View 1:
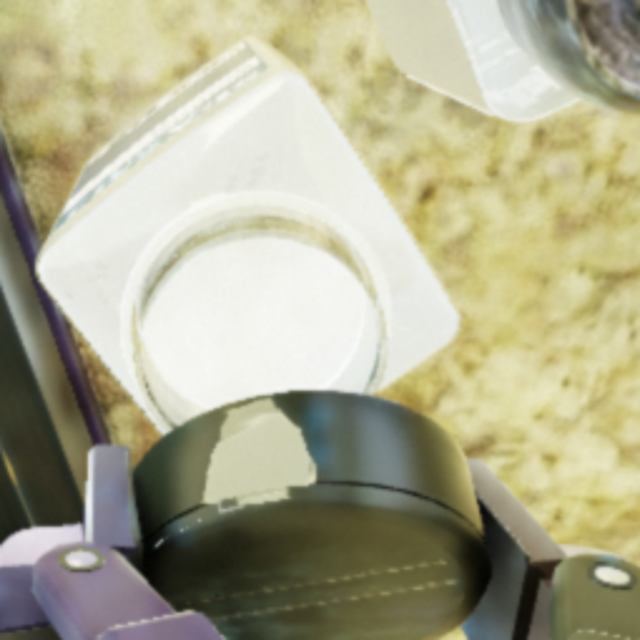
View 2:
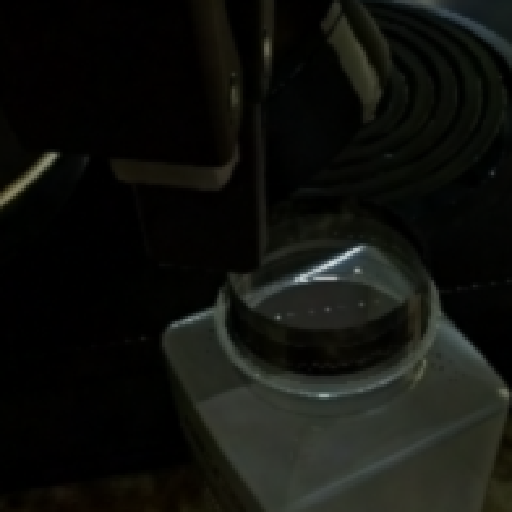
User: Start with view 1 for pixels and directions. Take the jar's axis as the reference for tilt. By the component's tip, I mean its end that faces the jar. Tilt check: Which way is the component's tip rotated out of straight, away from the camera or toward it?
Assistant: The tip is rotated 27.1° toward the camera.
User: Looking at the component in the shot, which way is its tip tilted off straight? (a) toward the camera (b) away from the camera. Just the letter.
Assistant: a
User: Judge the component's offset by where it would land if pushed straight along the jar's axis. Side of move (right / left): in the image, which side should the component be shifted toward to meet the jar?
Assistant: Left
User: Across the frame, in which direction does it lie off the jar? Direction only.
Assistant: right
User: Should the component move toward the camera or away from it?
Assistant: toward
